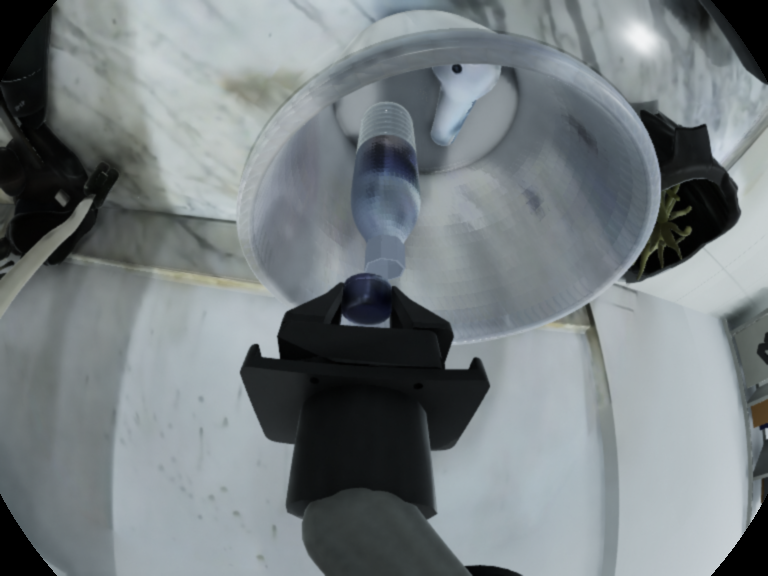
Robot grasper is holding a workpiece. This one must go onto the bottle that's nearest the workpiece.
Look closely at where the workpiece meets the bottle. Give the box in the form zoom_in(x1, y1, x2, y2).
zoom_in(320, 200, 460, 340)
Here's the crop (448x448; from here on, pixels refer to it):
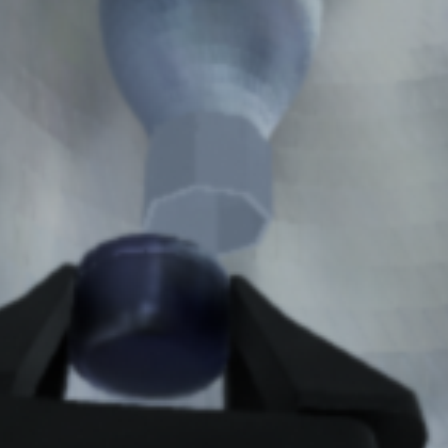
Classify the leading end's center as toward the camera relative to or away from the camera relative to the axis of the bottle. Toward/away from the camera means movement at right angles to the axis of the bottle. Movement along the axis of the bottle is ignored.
Away
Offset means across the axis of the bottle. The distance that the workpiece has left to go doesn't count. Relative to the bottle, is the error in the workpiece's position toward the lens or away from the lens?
Away from the lens
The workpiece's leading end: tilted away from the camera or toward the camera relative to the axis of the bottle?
Away
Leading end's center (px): (152,275)
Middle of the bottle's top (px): (207,223)
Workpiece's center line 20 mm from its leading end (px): (147,352)
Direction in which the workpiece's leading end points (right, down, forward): [0.02, -0.81, 0.58]
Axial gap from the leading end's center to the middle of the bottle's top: 9.4 mm
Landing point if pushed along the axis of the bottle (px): (154,239)
